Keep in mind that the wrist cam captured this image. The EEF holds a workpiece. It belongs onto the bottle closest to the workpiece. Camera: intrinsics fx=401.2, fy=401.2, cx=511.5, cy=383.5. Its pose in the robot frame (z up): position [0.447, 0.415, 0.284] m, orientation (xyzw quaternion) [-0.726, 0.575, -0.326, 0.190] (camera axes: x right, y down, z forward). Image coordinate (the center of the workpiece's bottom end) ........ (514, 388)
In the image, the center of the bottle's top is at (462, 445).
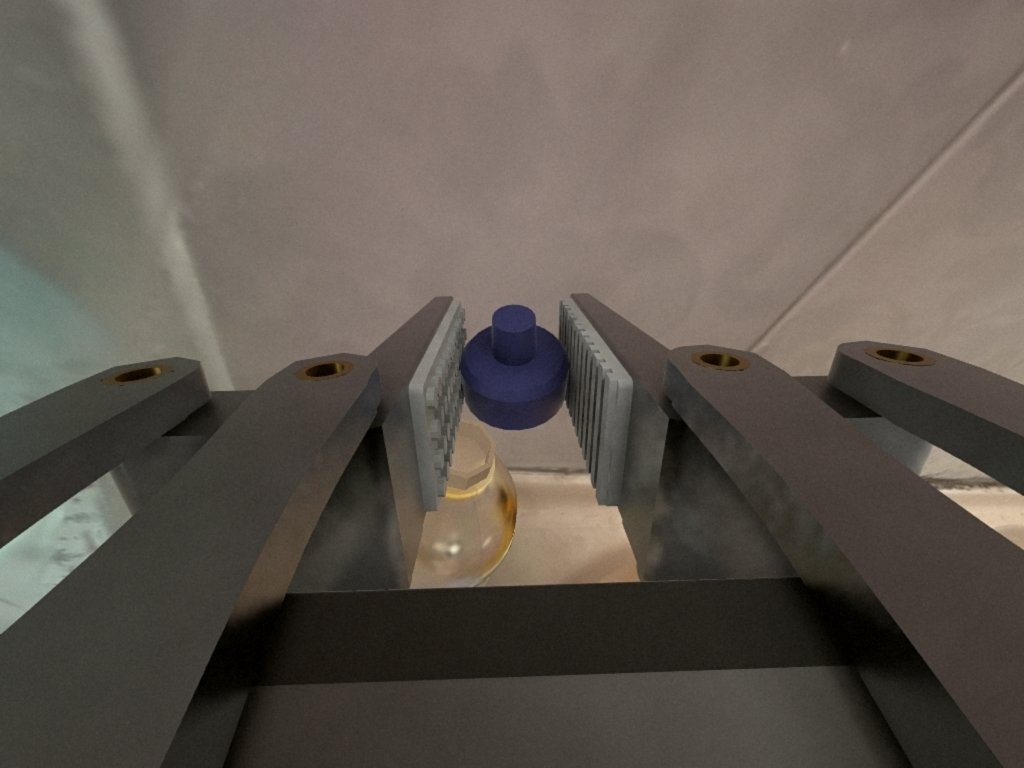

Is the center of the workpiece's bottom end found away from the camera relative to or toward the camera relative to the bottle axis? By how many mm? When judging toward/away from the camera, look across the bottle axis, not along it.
5.4 mm away
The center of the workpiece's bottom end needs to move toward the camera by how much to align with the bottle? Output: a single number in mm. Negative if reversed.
+5.4
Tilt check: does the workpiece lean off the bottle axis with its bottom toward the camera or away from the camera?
Away
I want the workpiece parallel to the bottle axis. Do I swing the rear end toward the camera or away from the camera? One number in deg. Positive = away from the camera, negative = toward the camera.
+4
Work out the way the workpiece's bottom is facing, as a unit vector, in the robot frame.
[0.05, -0.26, -0.96]
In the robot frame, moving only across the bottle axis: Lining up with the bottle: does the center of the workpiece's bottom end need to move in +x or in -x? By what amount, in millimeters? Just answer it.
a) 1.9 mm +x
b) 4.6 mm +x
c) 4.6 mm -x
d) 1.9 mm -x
c
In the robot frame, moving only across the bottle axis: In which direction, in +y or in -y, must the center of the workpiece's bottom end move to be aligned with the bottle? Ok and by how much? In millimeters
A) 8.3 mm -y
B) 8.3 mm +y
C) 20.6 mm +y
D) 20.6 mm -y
B
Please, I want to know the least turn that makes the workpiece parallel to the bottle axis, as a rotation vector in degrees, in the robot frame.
[15, 3, 0]
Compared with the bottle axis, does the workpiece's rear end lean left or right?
Left
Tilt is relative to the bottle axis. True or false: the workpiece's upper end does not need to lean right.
false
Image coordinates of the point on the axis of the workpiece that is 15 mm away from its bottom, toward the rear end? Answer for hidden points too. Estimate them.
(514, 343)
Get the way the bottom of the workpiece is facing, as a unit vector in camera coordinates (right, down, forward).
[0.01, 0.66, 0.75]
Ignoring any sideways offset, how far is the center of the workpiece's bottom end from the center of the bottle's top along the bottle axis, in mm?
22.8 mm
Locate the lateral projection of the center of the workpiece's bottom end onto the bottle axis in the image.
(478, 393)
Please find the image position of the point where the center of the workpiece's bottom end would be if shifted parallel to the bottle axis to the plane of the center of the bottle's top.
(494, 439)
